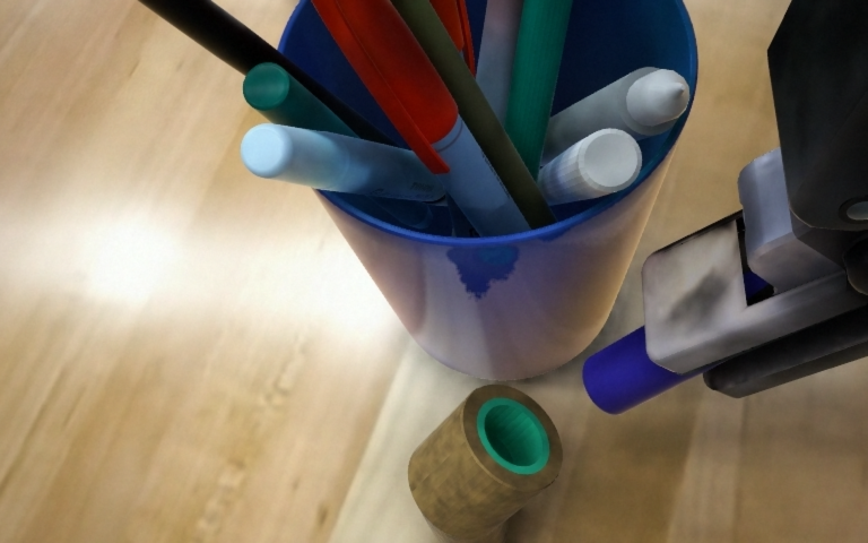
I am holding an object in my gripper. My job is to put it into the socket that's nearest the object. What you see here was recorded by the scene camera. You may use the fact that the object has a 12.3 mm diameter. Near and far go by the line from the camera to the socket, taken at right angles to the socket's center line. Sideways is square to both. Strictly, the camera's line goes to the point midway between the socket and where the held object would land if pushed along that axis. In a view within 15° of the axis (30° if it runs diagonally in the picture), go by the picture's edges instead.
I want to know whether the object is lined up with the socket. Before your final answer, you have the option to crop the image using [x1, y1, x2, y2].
[450, 263, 730, 543]
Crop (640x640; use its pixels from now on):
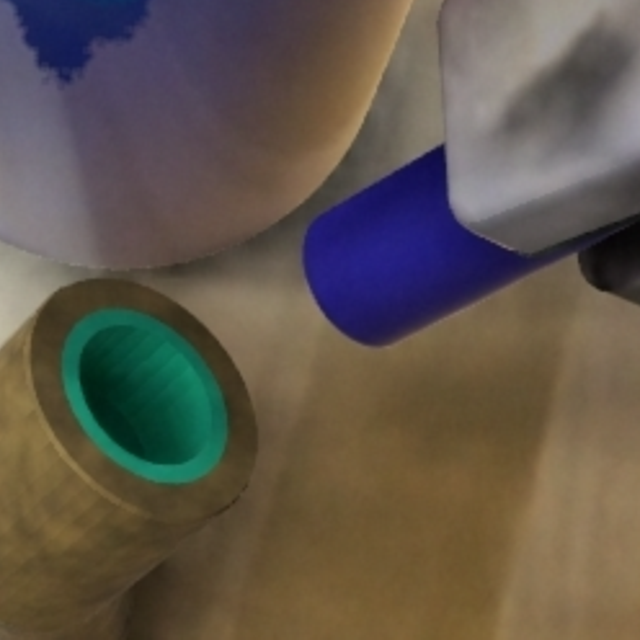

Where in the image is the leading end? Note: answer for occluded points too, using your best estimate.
(352, 282)

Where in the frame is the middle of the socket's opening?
(145, 393)

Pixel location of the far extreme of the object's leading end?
(384, 253)

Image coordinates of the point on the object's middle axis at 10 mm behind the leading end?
(440, 234)

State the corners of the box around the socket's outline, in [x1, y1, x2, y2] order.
[78, 325, 211, 465]

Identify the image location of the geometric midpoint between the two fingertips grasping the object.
(537, 146)

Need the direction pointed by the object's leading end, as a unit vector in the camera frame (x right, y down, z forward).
[-0.60, 0.47, 0.65]

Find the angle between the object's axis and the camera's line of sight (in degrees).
54

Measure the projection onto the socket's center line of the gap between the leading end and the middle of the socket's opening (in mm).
24

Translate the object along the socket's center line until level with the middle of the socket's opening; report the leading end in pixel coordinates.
(194, 418)

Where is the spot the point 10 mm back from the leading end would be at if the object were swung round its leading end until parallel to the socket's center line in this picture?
(426, 219)

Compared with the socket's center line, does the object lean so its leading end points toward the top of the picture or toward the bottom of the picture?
up

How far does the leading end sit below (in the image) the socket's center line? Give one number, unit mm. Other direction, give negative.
5

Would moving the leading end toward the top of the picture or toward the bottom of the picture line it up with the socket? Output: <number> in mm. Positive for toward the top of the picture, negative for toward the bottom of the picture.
5

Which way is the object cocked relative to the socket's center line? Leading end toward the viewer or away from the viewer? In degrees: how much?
2° toward

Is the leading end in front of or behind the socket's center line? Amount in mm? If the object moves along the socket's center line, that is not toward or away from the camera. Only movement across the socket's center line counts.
3 mm behind

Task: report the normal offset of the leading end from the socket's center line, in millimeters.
5
